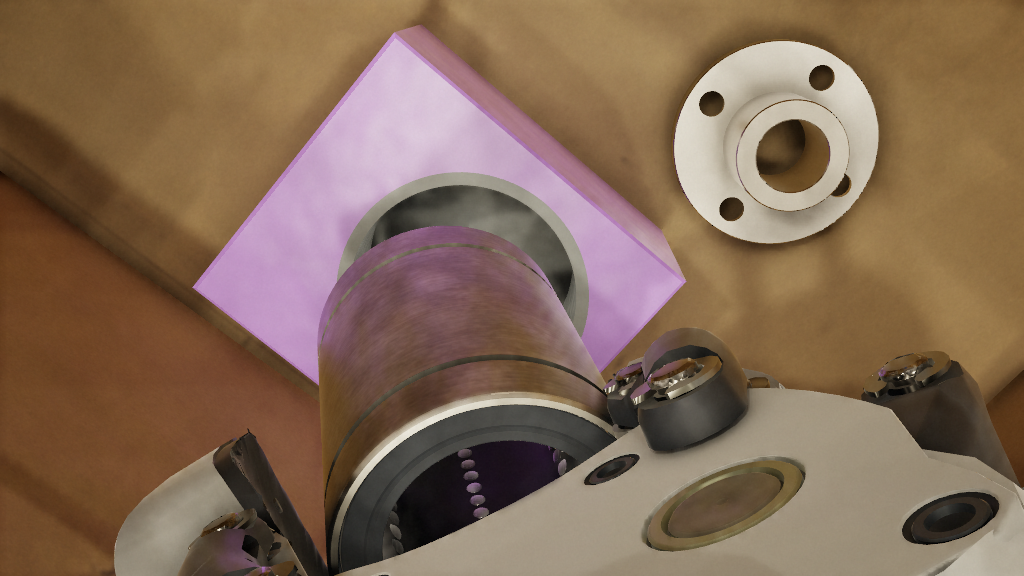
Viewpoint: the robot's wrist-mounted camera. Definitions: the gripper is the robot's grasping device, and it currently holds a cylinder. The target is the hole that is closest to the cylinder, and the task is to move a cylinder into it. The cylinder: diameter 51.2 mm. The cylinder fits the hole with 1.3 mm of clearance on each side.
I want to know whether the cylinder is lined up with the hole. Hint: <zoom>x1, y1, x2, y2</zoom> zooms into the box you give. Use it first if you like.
<zoom>170, 36, 710, 576</zoom>
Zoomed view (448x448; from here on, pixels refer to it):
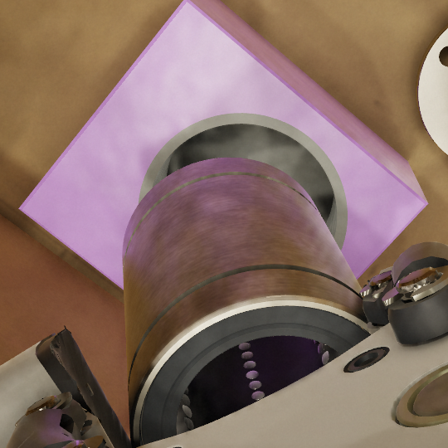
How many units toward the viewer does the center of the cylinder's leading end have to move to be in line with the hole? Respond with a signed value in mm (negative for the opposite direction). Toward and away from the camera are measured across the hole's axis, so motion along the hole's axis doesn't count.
1.1
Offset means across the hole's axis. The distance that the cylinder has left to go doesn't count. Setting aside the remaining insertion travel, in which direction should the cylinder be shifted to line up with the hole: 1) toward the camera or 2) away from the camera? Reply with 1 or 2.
1
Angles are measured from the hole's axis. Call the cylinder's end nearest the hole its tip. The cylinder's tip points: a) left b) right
a
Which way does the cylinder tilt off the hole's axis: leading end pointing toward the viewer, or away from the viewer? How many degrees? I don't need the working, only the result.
toward, 4°
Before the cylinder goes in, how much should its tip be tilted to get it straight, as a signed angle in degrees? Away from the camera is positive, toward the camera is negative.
+4°
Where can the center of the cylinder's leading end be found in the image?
(225, 251)
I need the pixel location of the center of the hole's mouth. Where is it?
(242, 217)
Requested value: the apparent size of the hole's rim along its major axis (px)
189 px
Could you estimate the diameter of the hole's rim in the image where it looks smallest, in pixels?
180 px
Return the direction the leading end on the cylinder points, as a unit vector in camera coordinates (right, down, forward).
[-0.19, -0.40, 0.90]
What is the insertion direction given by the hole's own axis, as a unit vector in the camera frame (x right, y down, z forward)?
[0.03, -0.27, 0.96]
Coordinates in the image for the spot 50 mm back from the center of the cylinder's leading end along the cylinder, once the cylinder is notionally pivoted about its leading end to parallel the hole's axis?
(201, 332)
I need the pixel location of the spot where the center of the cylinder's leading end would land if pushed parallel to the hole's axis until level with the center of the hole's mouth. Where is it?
(234, 218)
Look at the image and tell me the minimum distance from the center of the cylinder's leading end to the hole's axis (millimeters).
2.3 mm
